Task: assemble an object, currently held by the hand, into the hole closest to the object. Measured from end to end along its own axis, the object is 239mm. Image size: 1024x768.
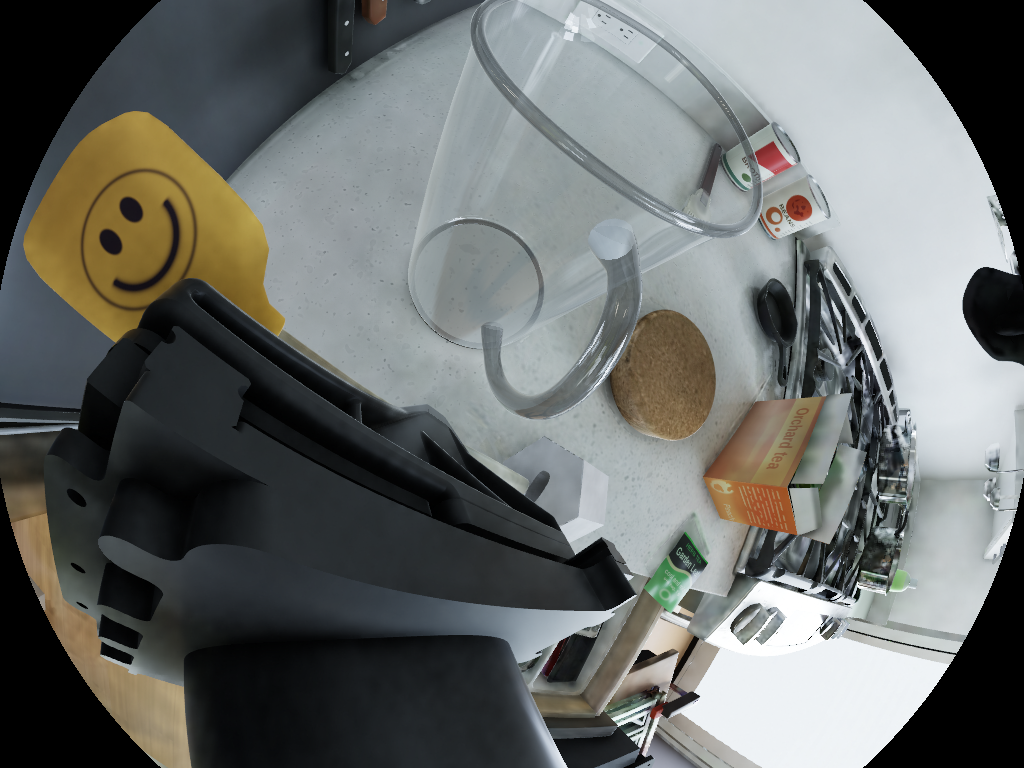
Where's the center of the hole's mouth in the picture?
(537, 487)
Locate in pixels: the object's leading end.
(520, 493)
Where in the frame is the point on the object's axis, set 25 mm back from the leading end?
(496, 481)
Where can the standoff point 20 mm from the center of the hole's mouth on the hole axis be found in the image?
(518, 479)
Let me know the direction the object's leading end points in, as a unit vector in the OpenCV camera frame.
[0.50, 0.49, 0.71]
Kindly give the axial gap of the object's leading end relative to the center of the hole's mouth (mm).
9.7
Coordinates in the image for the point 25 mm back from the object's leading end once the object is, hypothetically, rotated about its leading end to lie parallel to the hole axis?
(494, 483)
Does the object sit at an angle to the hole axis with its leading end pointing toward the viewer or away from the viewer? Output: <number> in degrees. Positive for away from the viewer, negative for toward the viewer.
1
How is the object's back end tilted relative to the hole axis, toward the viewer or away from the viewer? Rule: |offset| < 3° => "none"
none
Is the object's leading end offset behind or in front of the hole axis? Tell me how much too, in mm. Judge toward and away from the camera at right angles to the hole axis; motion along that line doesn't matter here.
2.4 mm behind
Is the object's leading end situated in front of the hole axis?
no
